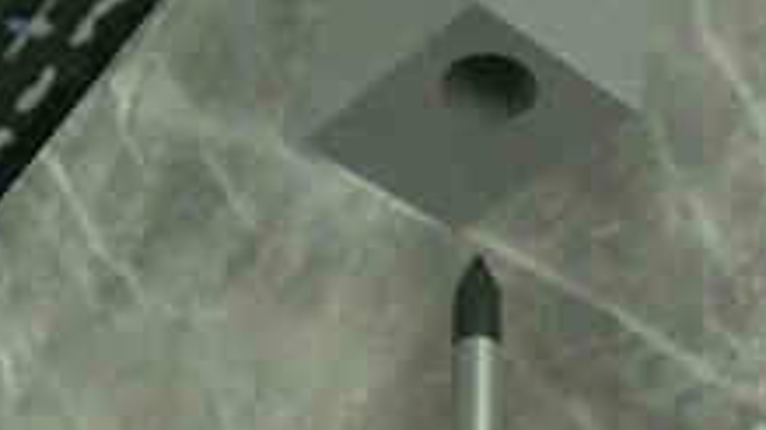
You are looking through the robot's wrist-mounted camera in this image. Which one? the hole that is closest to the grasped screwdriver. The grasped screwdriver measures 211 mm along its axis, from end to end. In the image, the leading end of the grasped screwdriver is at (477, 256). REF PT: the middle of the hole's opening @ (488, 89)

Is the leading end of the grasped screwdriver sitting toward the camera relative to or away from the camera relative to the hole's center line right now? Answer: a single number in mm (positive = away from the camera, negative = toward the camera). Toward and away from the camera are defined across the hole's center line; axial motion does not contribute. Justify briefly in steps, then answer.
Leading end at (477, 256), hole at (488, 89)
Gap along the axis ≈ 19.2 mm
Pushed straight in, it lands at (490, 126)
Its miss has a component of 37.4 px away from the camera
Scale that way ≈ 5.58 px/mm
Offset = 37.4 / 5.58 = 6.7 mm
=> 6.7

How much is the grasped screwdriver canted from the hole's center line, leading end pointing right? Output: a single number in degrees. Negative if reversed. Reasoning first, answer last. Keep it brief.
Leading end at (477, 256)
10 mm back along its center line: (477, 324)
If it were straight, that would be at (471, 328)
The difference has a component of 6.2 px right
At about 8.57 px/mm, that's 6.2 / 8.57 = 0.7 mm
Its rear end leans asin(0.7 / 10) = 4° that way, so its leading end points left
=> -4

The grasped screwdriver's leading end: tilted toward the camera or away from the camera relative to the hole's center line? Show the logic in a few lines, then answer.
If it were straight, the grasped screwdriver would be seen about 55° from end-on
It's seen about 50° from end-on
Its rear end leans 55 - 50 = 5° toward the camera, so its leading end points away from the camera
=> away
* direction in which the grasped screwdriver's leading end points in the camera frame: [0.02, -0.90, 0.44]
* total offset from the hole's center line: 6.7 mm
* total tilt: 6°
